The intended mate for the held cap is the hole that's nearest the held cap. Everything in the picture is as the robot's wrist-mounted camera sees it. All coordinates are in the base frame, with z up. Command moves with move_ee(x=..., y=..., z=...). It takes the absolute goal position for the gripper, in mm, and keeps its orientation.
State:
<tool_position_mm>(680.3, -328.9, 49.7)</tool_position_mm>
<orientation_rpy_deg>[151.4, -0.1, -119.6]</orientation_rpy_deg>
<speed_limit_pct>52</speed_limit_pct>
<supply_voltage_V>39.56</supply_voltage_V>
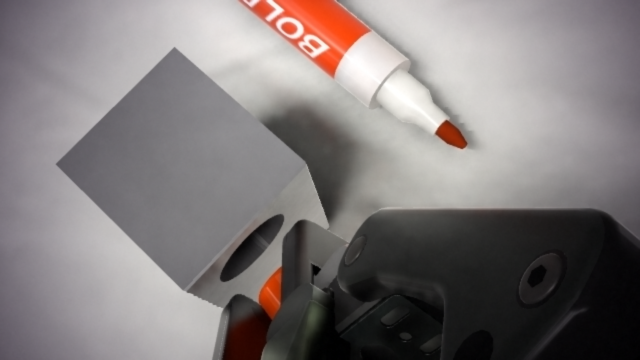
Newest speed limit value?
52%
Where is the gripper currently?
(680.3, -328.9, 49.7)
